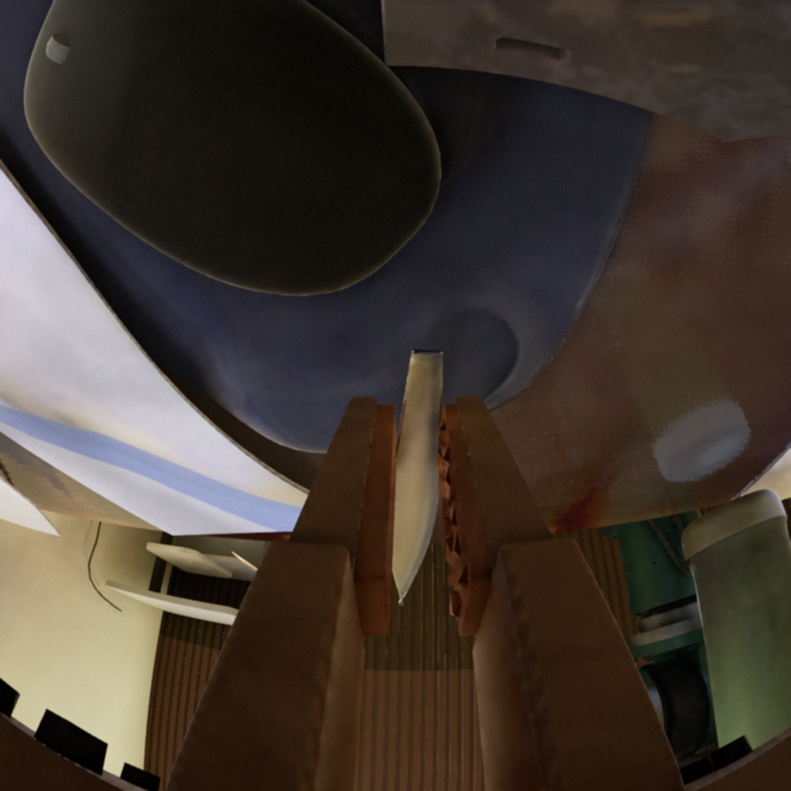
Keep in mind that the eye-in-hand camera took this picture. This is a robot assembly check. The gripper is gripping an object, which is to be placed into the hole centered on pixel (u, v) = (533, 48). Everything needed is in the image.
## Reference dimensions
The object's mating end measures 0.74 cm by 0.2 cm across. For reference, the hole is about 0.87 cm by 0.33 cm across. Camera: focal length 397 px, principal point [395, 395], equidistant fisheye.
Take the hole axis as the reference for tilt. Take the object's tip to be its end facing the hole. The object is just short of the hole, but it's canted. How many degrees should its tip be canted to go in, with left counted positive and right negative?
+3°

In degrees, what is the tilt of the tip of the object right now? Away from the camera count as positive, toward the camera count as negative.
-7°

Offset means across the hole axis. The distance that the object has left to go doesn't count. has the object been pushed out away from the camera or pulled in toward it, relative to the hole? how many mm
pushed out away from the camera, 10 mm

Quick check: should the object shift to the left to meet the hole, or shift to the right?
It should shift to the right.

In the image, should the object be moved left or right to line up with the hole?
Right

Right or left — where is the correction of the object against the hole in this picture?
Right
